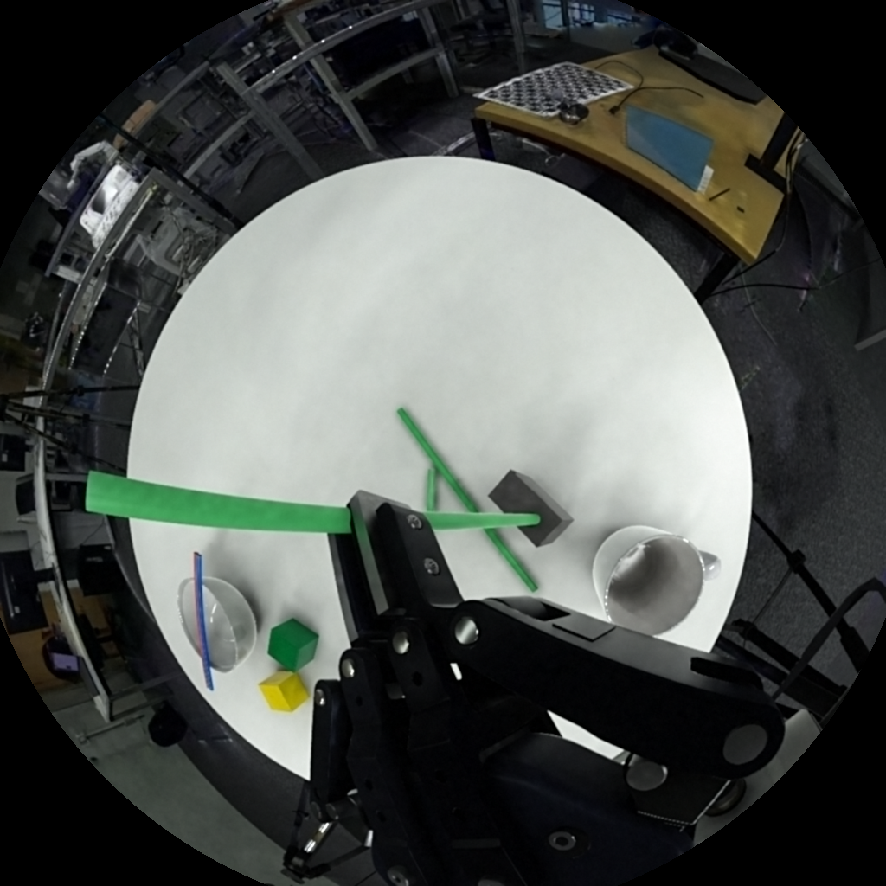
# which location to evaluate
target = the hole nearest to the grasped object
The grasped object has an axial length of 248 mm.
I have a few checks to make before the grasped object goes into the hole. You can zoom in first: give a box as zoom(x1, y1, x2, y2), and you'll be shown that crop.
zoom(480, 470, 580, 570)
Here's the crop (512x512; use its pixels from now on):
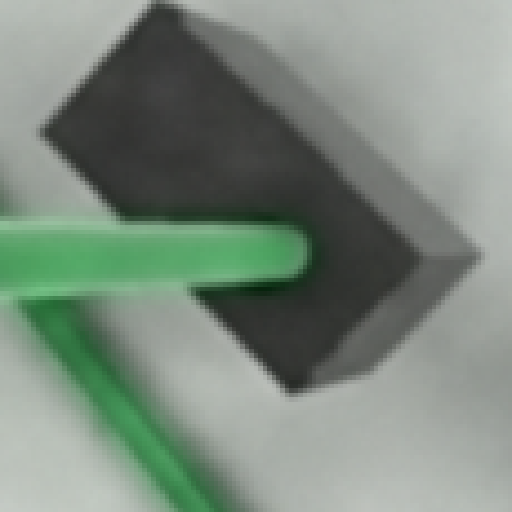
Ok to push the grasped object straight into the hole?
Not yet. Shift the grasped object 0.0041 m farther from the camera. Then slide it straight in.
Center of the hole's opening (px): (263, 255)
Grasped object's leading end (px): (282, 252)
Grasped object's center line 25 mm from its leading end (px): (226, 255)
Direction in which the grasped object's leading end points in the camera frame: [0.55, 0.20, 0.81]
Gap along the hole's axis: 0.0039 m
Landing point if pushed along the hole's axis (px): (289, 252)
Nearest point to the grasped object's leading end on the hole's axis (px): (256, 255)
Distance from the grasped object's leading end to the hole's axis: 0.0041 m
